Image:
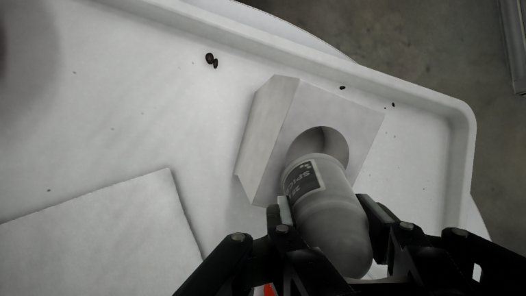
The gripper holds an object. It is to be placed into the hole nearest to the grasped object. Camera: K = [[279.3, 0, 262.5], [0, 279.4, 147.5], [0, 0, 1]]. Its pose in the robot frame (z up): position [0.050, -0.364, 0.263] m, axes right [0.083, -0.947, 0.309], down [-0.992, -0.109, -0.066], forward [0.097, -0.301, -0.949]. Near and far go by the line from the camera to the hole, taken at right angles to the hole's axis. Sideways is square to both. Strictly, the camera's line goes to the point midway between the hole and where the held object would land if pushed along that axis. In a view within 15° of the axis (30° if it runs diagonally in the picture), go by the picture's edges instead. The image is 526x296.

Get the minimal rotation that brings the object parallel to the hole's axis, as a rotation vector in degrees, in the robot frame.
[12, 9, 4]
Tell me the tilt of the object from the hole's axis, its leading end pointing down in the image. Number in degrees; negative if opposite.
-14
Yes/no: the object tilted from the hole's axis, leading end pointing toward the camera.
no
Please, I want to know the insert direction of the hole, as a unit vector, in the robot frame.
[0.36, 0.00, -0.93]
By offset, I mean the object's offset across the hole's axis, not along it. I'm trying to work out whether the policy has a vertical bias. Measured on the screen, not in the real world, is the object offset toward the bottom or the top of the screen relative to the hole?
Bottom
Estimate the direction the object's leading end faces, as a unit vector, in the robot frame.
[0.49, -0.22, -0.85]
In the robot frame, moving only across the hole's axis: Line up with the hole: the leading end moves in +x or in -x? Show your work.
Move down in the image ≈ -13.3 mm, along [-0.80, 0.51, -0.31]
Move away from the camera ≈ -3.2 mm, along [-0.48, -0.86, -0.18]
x: -13.3 × -0.8 + -3.2 × -0.48 = 12.2 mm
Answer: +x
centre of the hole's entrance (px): (317, 160)
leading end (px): (312, 182)
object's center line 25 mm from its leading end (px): (320, 204)
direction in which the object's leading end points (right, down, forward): [-0.02, -0.40, 0.91]
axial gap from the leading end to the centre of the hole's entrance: 7.6 mm
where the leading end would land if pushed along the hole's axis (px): (308, 177)
